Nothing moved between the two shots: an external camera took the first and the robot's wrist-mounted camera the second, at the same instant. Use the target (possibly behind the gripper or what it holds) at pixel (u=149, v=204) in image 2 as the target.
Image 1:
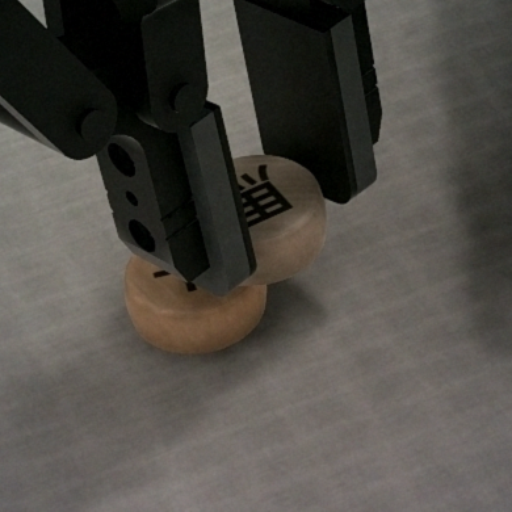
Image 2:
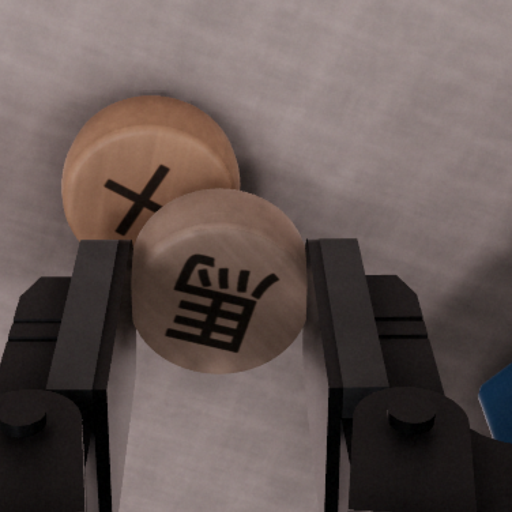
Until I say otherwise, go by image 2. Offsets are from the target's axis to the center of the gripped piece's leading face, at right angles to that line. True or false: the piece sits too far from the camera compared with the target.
True

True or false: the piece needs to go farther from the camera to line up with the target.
False

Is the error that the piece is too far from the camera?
Yes

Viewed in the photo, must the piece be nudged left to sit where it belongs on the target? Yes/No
Yes
